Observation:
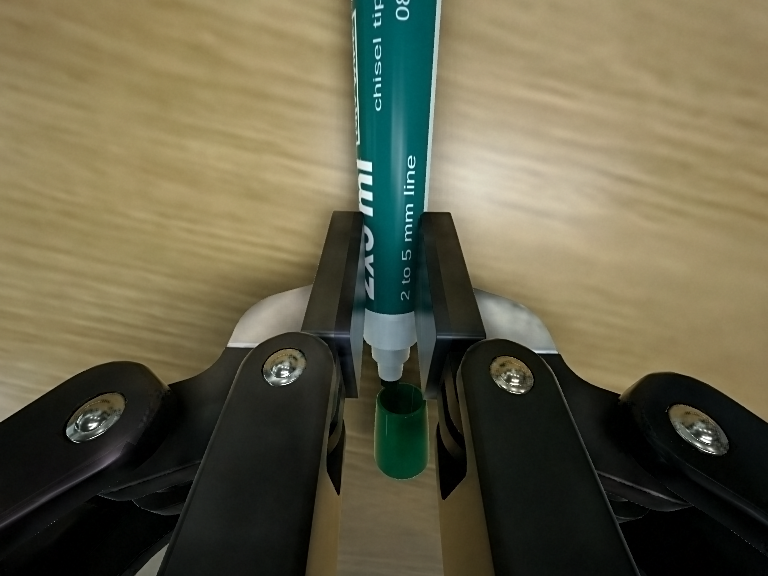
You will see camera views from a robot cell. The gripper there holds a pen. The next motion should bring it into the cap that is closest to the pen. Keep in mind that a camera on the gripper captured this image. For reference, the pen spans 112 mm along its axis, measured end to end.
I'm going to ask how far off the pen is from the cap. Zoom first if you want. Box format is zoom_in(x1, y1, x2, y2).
zoom_in(310, 290, 450, 430)
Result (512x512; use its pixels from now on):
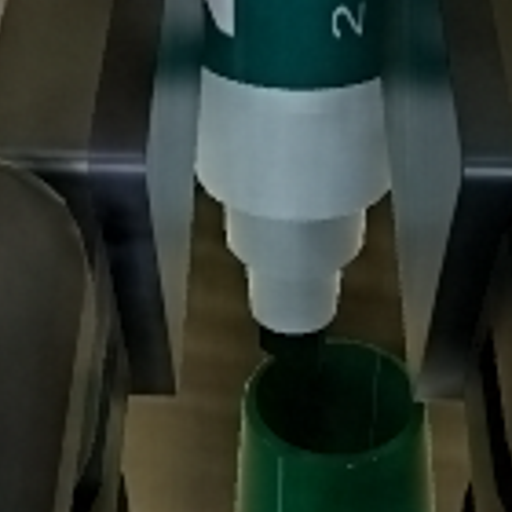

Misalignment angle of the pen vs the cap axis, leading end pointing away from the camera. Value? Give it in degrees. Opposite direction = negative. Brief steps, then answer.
Leading end at [304, 366]
30 mm back along its center line: [310, 45]
If it were straight, that would be at [300, 43]
The difference has a component of 1.9 px towards the camera
At about 4.98 px/mm, that's 1.9 / 4.98 = 0.4 mm
Its back end leans asin(0.4 / 30) = 1° that way, so its leading end points away from the camera
Final answer: +1

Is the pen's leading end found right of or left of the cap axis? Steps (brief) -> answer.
Leading end at [304, 366], cap at [334, 395]
Gap along the axis ≈ 1.9 mm
Pushed straight in, it lands at [304, 383]
Its miss has a component of 30.4 px left
Scale that way ≈ 11.62 px/mm
Offset = 30.4 / 11.62 = 2.6 mm
Final answer: left

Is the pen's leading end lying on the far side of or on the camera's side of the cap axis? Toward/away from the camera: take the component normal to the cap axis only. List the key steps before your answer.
Leading end at [304, 366], cap at [334, 395]
Gap along the axis ≈ 1.9 mm
Pushed straight in, it lands at [304, 383]
Its miss has a component of 11.0 px away from the camera
Scale that way ≈ 8.01 px/mm
Offset = 11.0 / 8.01 = 1.4 mm
Final answer: far side
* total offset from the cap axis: 3.0 mm
